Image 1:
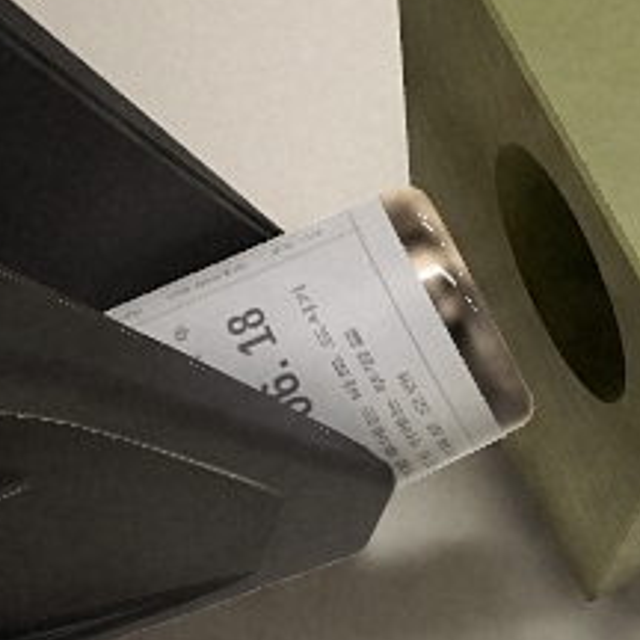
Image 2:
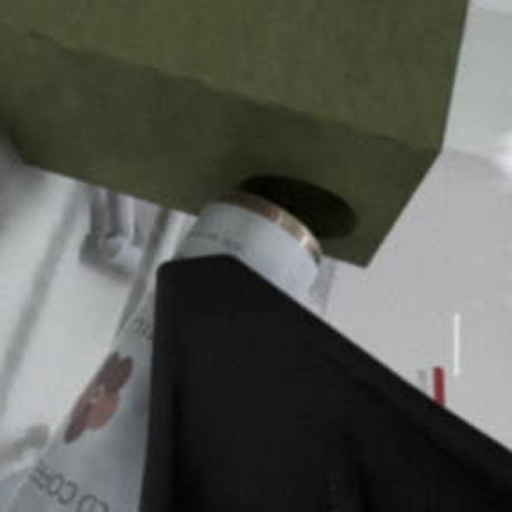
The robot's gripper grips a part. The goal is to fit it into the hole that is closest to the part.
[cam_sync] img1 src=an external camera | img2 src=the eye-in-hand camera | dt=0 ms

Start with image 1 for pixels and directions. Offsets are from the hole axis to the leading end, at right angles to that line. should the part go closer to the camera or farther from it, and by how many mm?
closer to the camera, 4.6 mm
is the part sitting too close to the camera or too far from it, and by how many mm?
too far from the camera, 4.6 mm
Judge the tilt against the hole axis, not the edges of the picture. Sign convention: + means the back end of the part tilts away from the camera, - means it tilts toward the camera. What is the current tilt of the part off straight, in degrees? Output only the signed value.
+11
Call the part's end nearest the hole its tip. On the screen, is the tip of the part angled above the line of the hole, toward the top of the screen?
Yes
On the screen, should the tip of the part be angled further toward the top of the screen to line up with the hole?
No
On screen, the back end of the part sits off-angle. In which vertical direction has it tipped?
Down
